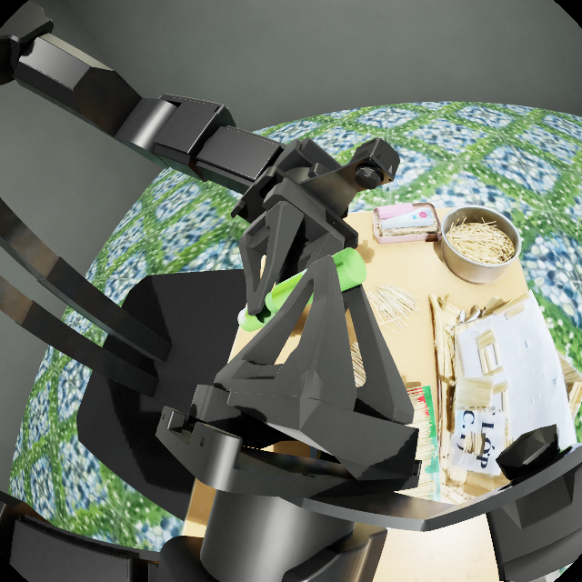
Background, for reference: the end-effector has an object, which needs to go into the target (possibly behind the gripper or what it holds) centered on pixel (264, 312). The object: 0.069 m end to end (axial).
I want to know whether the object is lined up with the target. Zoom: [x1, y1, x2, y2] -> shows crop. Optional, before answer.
[200, 260, 300, 360]
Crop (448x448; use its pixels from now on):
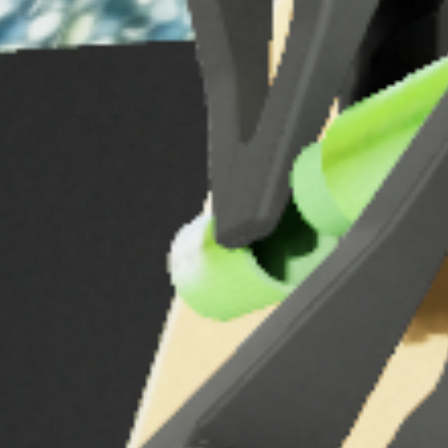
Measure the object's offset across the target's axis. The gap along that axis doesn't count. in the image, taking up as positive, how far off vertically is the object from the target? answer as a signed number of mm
+3.5 mm
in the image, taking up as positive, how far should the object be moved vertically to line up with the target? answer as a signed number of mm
-3.5 mm
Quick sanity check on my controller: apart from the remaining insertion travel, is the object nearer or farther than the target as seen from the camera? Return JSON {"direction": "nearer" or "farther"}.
{"direction": "nearer"}
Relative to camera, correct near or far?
Far
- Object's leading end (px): [333, 189]
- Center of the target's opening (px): [288, 236]
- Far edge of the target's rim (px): [324, 218]
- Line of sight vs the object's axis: 40°
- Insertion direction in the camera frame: [-0.61, 0.31, 0.73]
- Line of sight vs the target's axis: 36°
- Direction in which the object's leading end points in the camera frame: [-0.63, 0.30, 0.72]
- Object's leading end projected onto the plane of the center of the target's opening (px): [269, 220]
